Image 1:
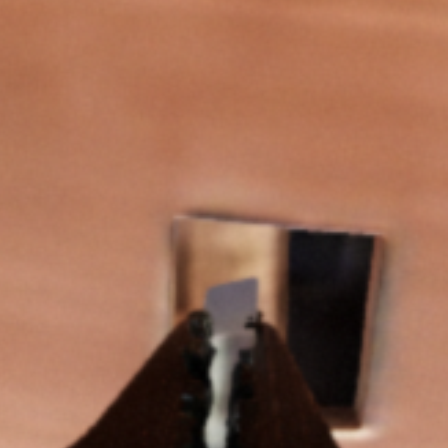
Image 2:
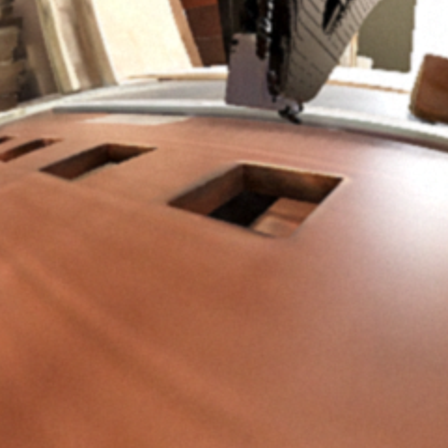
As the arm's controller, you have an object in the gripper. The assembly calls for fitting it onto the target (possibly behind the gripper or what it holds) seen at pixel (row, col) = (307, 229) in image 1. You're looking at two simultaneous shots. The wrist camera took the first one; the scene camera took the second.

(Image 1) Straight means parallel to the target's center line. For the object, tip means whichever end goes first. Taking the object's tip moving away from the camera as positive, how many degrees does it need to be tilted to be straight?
12°
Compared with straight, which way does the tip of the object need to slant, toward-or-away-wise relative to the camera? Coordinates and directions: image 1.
Away from the camera
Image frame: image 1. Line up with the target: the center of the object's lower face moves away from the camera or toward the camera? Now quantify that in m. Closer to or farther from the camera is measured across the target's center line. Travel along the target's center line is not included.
away, 0.0077 m
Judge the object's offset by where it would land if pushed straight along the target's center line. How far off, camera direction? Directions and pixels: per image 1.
7.7 mm too close to the camera.
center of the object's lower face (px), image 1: [227, 336]
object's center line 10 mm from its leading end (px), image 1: [222, 385]
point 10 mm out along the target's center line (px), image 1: [226, 331]
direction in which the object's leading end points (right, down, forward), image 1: [0.05, -0.28, 0.96]
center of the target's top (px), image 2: [284, 231]
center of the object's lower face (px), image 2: [266, 109]
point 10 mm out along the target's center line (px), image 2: [284, 192]
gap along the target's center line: 0.0299 m
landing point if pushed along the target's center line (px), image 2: [267, 245]
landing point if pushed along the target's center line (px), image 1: [234, 263]
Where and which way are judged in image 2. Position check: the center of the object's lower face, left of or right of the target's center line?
left
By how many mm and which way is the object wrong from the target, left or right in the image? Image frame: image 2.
3.9 mm left
